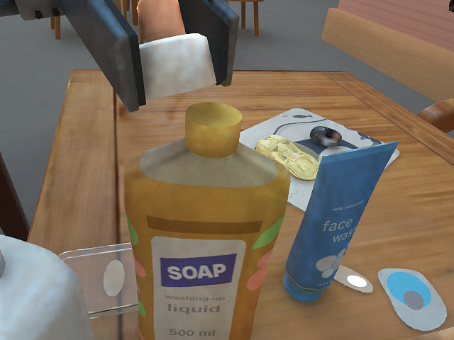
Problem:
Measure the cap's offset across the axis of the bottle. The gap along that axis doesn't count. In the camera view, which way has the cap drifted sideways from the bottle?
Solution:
To the left

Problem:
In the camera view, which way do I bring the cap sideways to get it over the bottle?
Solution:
To the right

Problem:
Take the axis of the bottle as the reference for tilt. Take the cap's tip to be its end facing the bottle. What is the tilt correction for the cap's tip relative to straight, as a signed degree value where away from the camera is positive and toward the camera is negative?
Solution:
+17°

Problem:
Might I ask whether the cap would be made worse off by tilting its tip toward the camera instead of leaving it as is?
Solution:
Yes

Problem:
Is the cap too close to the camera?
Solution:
Yes.

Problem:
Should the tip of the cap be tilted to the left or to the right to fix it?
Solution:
The tip should be tilted to the left.

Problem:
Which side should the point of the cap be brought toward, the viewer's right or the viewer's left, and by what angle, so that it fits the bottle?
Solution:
The viewer's left, 16°
